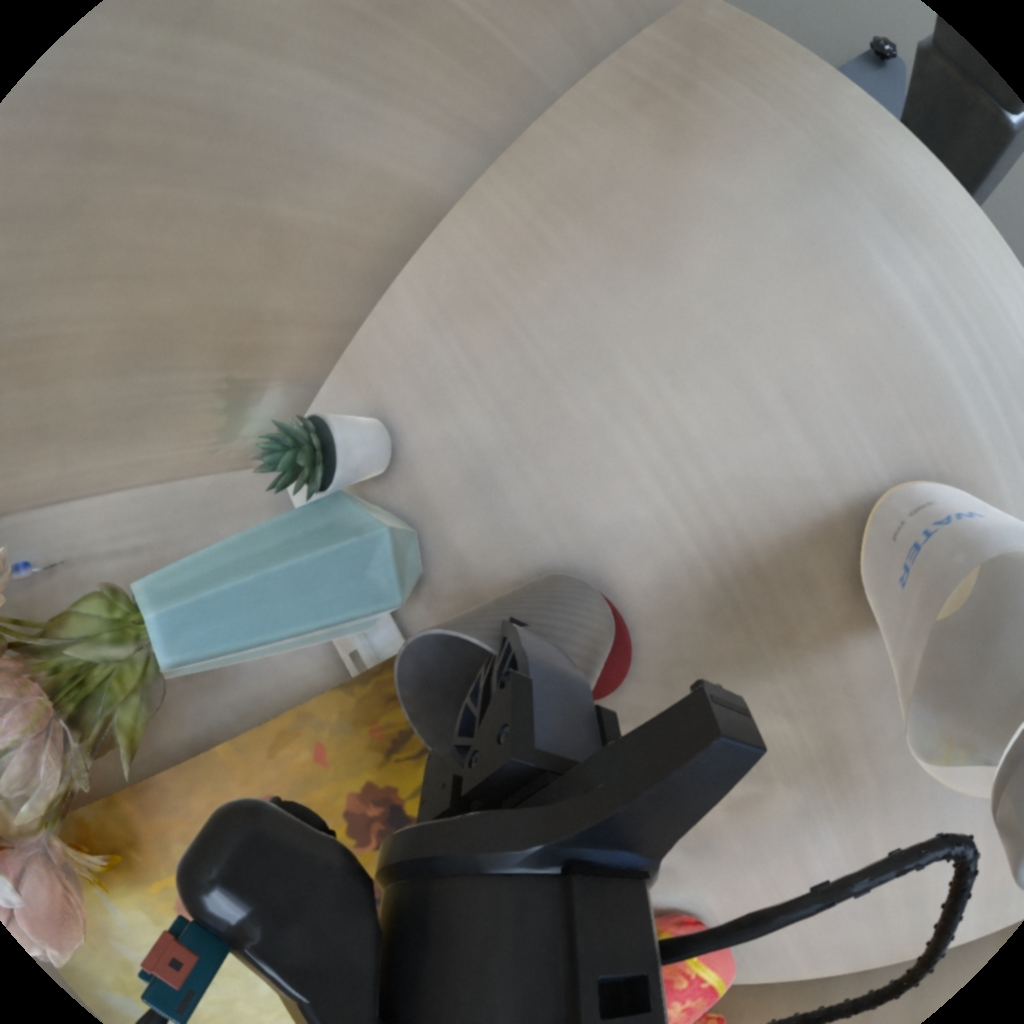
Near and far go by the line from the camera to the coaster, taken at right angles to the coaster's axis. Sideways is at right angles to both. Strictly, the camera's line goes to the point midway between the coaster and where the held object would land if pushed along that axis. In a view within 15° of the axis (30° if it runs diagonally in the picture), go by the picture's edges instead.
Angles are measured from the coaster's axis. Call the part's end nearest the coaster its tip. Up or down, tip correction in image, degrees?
Down 3°

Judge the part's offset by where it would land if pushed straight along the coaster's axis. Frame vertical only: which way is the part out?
Toward the top

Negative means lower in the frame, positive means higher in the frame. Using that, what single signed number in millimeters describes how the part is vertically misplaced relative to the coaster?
+10 mm

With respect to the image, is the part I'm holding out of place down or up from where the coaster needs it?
up

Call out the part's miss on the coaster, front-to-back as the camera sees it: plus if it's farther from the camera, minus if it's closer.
-16 mm

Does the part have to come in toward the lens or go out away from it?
out
